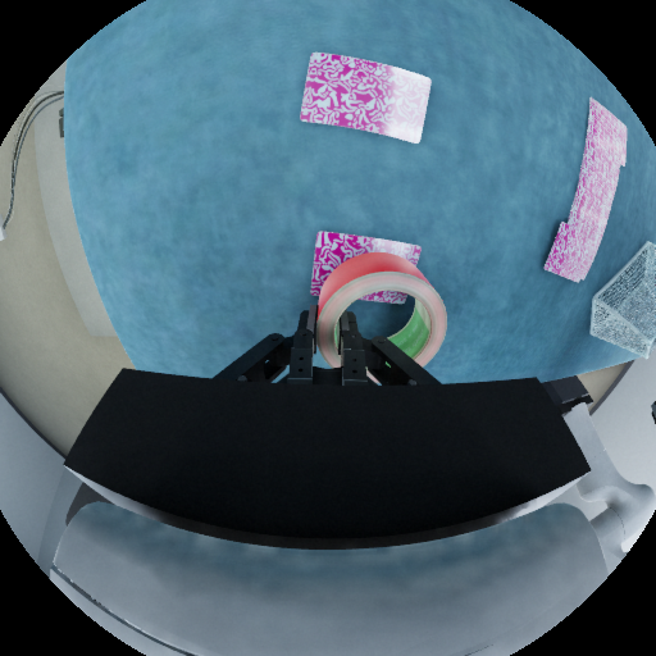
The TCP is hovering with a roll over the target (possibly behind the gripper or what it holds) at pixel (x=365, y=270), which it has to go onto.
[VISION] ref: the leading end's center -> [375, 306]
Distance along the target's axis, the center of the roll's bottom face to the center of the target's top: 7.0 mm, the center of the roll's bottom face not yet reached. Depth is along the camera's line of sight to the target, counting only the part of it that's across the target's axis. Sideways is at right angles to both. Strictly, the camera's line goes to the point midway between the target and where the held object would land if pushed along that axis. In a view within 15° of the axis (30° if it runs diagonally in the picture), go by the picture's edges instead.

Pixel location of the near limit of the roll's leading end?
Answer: [355, 255]
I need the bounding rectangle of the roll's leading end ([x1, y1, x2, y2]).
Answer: [318, 252, 429, 351]
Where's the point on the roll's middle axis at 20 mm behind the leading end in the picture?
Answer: [378, 318]
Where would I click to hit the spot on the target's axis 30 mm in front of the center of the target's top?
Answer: [372, 287]
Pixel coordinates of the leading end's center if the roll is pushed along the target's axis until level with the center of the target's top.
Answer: [373, 302]
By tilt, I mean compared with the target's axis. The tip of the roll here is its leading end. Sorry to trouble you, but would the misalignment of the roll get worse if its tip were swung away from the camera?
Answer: Yes
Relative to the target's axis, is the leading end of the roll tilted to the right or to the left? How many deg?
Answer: Right, 1°
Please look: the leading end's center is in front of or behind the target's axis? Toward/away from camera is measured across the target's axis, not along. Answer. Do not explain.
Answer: Behind
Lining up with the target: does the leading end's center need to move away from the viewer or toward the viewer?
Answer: Toward
